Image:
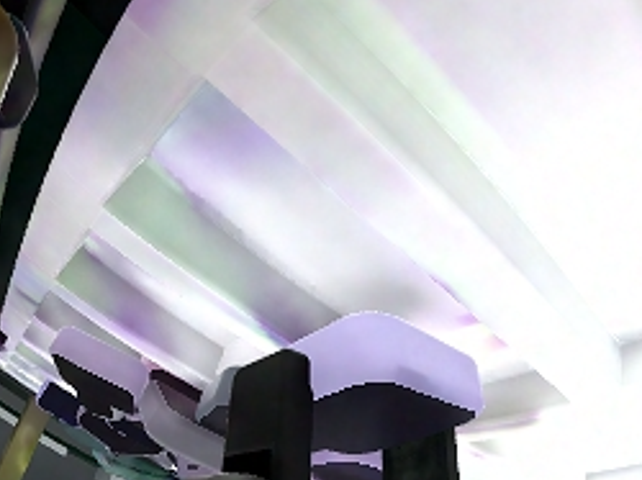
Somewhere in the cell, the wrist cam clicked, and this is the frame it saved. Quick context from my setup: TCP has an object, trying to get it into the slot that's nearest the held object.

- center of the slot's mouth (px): (370, 329)
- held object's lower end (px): (360, 368)
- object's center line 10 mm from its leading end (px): (363, 405)
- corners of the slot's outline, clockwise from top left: (198, 73), (576, 406), (444, 429), (102, 201)
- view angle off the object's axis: 65.0 deg
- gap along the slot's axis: 8 mm
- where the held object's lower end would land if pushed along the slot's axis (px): (367, 343)
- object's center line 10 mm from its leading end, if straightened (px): (352, 404)

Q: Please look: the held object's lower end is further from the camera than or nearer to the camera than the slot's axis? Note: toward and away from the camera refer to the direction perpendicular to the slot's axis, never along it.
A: further

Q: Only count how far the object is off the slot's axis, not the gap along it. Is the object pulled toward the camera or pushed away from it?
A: pushed

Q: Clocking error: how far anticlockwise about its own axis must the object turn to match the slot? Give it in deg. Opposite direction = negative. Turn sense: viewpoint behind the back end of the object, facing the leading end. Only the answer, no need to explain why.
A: 2.0

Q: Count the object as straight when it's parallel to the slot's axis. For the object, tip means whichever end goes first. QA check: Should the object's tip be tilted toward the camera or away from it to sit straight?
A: The tip should be tilted 1.9° toward the camera.

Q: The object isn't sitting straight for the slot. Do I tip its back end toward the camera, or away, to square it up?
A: Away

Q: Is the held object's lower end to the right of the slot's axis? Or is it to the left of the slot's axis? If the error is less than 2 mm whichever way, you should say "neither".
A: neither

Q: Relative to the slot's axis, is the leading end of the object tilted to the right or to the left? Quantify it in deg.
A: 15.6 deg left

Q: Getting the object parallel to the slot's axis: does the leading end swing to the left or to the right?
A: right
